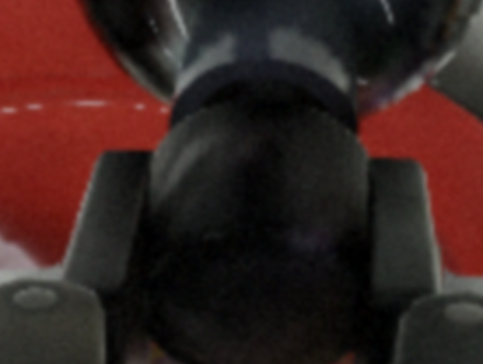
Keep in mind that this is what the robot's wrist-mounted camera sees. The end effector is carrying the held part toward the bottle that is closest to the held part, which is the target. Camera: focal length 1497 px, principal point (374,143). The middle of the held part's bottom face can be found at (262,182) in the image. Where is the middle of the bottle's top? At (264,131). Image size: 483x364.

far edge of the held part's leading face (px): (256,261)
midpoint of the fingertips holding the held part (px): (260,235)
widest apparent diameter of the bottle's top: 190 px
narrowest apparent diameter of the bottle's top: 139 px
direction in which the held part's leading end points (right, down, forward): [-0.03, -0.66, 0.75]
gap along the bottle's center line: 2.1 mm
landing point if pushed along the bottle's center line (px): (263,170)
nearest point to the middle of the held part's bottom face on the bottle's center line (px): (263,143)
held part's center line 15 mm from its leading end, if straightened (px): (255,275)
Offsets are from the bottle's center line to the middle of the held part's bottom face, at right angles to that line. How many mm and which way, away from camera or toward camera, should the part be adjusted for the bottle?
6.2 mm toward the camera.
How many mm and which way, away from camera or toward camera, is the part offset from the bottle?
6.2 mm away from the camera.
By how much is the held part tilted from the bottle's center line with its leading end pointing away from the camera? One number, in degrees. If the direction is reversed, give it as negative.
1.1
